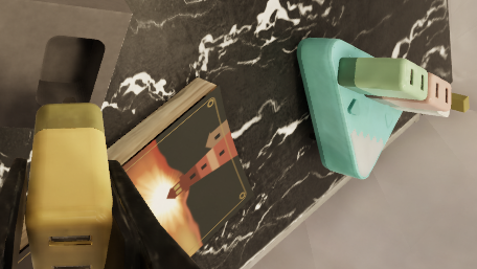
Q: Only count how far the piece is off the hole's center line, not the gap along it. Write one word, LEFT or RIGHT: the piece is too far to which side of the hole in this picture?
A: LEFT
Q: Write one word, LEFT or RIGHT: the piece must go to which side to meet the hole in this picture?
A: RIGHT
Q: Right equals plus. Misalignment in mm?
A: -2.3 mm
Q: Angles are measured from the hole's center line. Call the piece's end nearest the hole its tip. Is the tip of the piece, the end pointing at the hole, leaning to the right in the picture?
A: Yes
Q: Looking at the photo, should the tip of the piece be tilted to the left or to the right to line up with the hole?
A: To the left.
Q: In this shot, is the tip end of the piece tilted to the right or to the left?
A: It's tilted to the right.
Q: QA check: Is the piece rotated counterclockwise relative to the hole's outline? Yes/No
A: Yes
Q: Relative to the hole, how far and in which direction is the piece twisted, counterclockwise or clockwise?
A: It's twisted 13° counterclockwise.
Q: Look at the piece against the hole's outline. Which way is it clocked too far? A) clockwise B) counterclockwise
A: B
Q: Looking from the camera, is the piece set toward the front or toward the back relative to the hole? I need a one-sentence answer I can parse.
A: It is set toward the back.
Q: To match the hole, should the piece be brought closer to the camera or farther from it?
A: Closer
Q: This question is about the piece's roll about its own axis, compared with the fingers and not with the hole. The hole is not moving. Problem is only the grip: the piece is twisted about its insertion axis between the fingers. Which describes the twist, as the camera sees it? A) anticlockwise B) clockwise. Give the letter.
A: A
